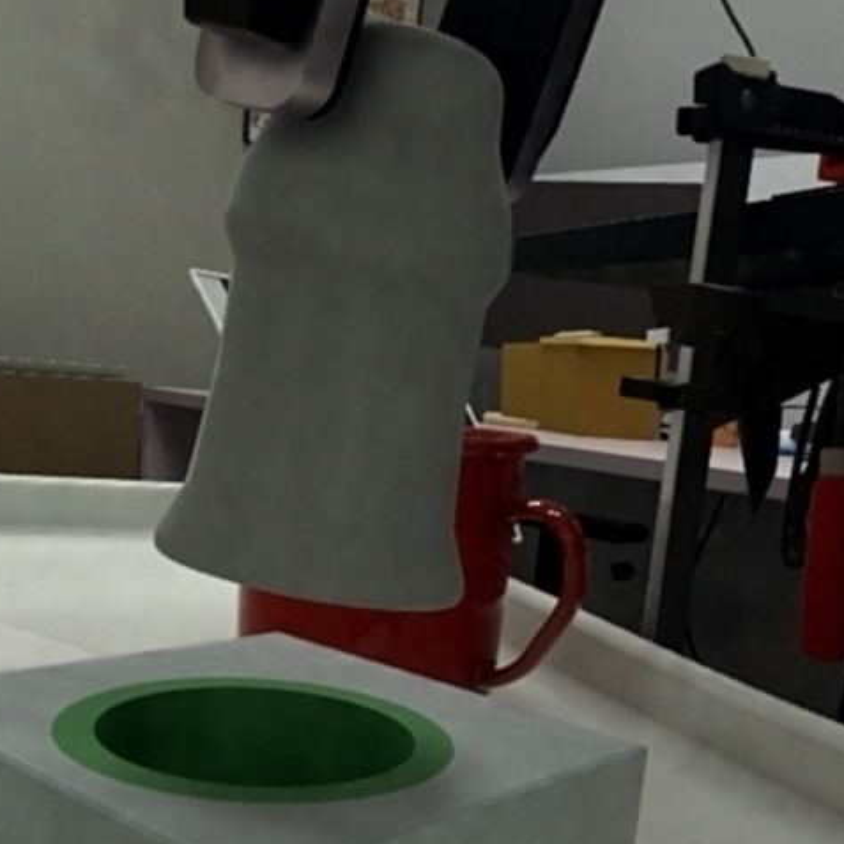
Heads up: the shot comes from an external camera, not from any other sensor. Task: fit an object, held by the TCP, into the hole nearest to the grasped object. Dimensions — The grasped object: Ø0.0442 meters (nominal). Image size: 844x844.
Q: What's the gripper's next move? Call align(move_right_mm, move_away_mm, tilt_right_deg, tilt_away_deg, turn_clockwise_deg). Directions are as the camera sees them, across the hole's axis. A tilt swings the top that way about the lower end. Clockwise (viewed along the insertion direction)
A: align(-5.8, 2.9, -6, -1, 0)
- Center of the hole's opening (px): (257, 730)
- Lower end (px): (308, 572)
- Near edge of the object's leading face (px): (310, 601)
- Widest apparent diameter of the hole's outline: 322 px
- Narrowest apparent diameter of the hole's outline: 99 px
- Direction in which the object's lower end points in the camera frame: [-0.19, 0.96, 0.19]
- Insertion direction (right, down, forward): [-0.09, 0.97, 0.21]
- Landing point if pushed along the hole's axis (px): (296, 739)
